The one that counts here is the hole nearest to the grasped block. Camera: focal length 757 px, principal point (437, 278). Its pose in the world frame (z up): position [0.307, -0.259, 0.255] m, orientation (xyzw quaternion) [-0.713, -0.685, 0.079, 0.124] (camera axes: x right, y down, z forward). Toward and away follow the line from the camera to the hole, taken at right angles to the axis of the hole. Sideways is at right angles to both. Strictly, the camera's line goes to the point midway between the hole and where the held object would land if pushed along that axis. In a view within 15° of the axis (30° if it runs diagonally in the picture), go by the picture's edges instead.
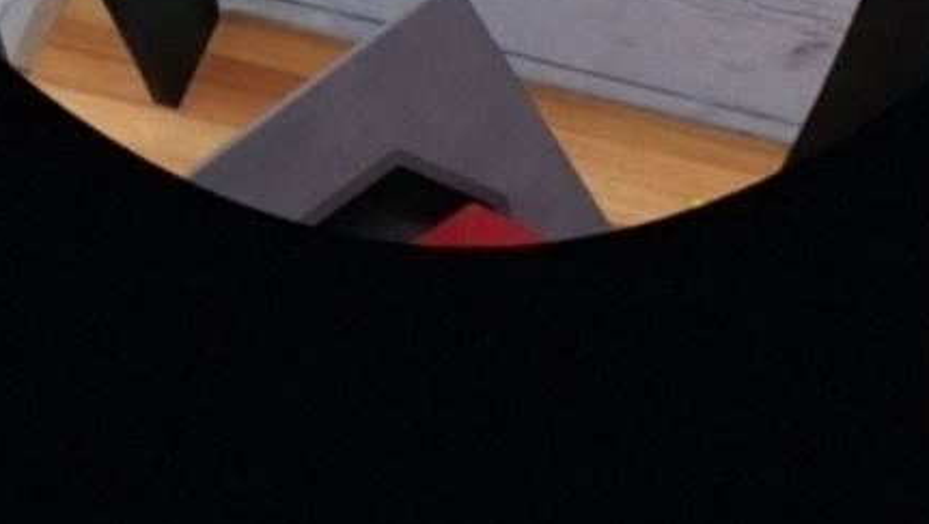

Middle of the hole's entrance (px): (409, 268)
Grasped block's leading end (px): (480, 305)
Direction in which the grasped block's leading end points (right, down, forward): [0.09, -0.29, 0.95]
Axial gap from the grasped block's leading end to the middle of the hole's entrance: 16.6 mm
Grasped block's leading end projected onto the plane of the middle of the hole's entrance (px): (466, 280)

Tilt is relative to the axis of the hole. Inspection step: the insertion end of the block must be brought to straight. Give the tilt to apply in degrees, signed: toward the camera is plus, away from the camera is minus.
6°

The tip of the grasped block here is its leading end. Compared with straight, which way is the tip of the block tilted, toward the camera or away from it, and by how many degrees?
Away from the camera, 6°

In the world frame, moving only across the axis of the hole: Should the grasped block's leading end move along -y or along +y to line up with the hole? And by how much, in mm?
12.6 mm -y

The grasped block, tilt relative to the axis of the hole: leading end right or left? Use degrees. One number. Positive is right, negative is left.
12

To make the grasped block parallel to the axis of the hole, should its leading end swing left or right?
Left

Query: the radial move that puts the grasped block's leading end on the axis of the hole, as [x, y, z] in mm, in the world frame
[-2.3, -12.6, 2.6]

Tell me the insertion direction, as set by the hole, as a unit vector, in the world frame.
[-0.56, -0.07, -0.83]

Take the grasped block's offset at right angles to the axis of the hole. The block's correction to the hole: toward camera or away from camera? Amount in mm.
Toward camera, 8.2 mm.
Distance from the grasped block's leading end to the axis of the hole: 13.0 mm
